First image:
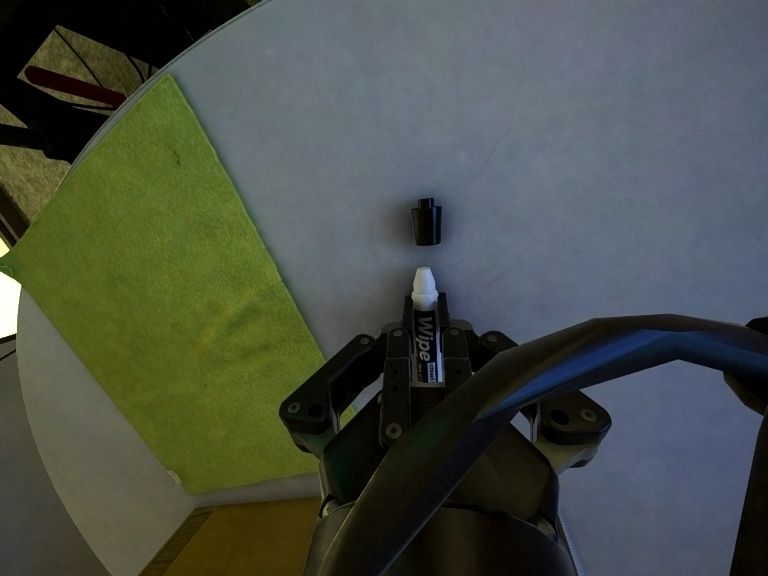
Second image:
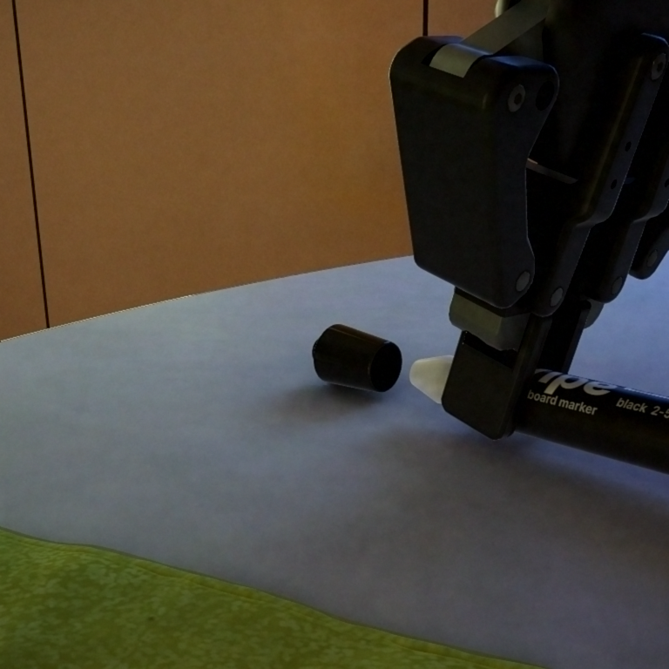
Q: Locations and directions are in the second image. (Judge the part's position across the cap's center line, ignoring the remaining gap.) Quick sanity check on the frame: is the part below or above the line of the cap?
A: Above
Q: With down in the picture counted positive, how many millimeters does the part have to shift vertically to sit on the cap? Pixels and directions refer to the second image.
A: 1.1 mm
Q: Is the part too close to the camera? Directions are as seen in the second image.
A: Yes.
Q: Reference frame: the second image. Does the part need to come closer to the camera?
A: No.
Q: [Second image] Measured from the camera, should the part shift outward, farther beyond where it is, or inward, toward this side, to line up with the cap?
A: Outward
